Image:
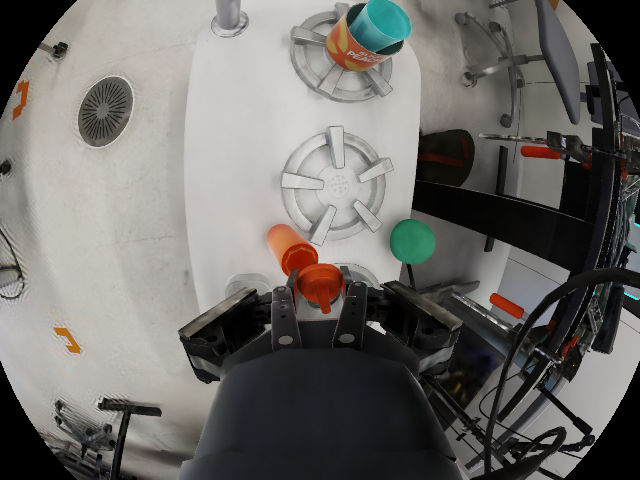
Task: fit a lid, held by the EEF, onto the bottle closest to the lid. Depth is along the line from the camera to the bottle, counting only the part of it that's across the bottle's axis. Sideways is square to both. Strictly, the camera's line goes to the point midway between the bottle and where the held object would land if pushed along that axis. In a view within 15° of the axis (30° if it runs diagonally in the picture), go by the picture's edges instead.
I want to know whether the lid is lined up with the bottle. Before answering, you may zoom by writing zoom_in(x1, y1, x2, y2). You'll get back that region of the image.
zoom_in(270, 210, 390, 330)
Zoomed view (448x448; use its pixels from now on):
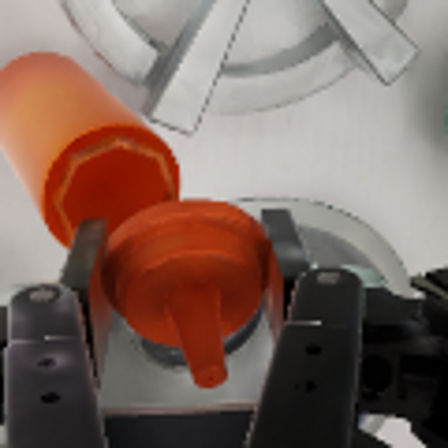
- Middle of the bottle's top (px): (117, 199)
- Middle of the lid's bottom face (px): (185, 260)
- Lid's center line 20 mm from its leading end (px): (195, 336)
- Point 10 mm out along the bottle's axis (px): (128, 217)
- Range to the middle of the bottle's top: 20.5 cm
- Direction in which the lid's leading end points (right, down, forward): [-0.09, -0.59, 0.80]
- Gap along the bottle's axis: 31 mm
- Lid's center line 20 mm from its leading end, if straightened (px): (218, 310)
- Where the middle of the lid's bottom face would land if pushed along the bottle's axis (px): (145, 199)
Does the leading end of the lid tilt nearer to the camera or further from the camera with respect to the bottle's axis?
Nearer
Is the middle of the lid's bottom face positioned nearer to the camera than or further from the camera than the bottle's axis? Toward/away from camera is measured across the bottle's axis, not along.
Further
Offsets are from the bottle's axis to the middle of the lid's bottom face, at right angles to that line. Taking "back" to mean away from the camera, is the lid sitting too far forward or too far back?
too far back
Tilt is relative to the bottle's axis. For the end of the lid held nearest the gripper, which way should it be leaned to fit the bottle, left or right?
right
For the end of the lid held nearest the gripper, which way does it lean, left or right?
left
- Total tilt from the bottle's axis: 21°
